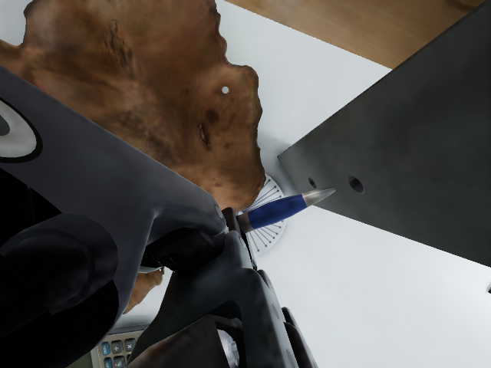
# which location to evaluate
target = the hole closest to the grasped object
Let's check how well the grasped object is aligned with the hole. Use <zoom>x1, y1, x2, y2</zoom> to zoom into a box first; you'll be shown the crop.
<zoom>280, 120, 390, 230</zoom>
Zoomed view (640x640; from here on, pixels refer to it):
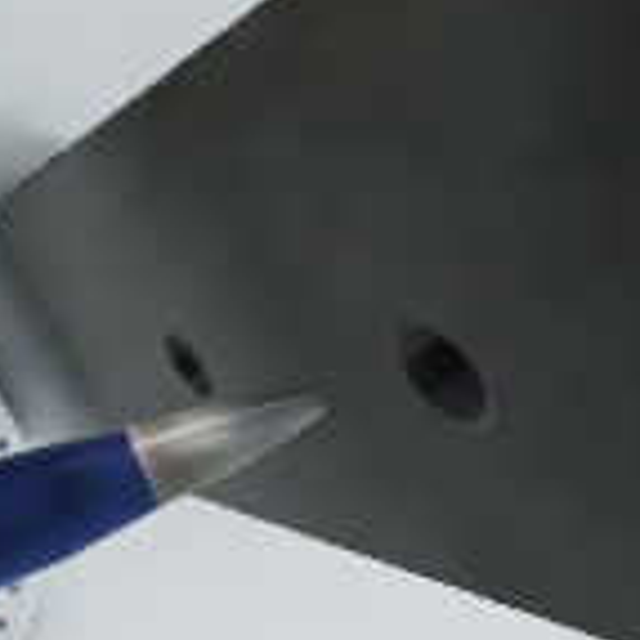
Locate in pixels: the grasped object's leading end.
x=317, y=400
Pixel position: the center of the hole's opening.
x=440, y=374
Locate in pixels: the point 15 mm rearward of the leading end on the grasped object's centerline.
x=142, y=466
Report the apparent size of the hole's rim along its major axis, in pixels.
122
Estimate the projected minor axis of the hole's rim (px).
57
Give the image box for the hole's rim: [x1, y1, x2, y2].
[397, 324, 487, 424]
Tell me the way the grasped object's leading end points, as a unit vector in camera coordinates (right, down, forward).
[0.87, -0.40, -0.29]
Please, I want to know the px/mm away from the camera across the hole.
6.1
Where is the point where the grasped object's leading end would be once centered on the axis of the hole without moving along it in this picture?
x=342, y=431
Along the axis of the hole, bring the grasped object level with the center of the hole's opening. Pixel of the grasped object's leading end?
x=414, y=344
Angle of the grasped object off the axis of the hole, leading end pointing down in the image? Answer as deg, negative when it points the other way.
+10
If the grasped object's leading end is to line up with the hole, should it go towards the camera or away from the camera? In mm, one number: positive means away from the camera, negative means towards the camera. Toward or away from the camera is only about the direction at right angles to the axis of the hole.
-0.3
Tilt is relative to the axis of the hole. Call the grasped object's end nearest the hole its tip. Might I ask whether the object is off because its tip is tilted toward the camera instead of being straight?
Yes
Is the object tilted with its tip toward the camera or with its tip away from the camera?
It's tilted 15° with its tip toward the camera.
